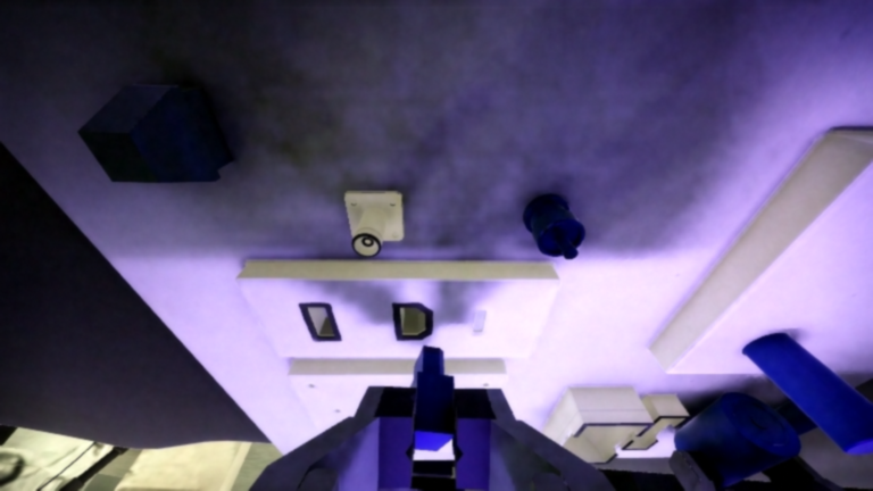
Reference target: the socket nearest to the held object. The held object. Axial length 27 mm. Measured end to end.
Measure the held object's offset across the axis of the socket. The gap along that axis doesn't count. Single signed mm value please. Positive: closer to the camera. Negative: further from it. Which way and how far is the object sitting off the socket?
-4.4
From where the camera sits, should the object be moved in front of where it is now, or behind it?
in front
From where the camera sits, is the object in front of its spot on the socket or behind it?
behind
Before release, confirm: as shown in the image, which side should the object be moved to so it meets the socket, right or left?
Left
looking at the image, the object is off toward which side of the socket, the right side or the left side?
the right side
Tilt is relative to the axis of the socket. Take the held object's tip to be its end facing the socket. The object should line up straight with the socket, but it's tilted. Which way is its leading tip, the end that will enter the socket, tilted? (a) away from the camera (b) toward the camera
b
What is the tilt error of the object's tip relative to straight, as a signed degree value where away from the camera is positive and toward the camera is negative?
-5.6°
